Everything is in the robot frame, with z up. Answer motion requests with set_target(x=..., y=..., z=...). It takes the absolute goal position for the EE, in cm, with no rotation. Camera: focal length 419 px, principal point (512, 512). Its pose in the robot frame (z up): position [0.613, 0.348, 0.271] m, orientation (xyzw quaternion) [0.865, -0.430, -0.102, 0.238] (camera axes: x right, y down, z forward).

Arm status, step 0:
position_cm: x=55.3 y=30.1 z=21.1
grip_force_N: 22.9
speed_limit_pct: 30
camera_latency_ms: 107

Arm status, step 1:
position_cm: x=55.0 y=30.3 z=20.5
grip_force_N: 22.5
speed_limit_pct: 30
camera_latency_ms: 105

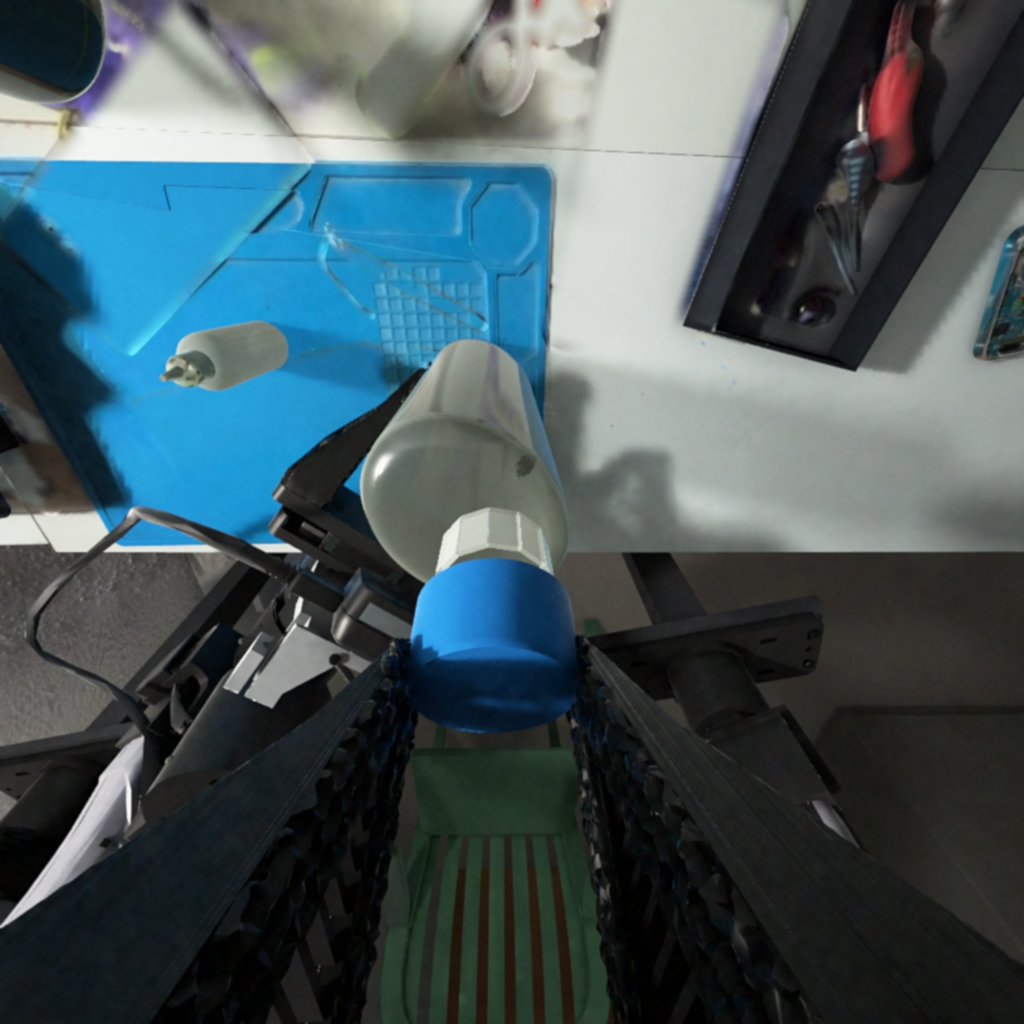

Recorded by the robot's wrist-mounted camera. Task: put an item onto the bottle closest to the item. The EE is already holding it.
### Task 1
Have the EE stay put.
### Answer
set_target(x=55.0, y=30.3, z=20.5)
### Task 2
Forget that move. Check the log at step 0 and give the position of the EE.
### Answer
x=55.3 y=30.1 z=21.1
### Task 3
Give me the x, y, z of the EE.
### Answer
x=55.0 y=30.3 z=20.5
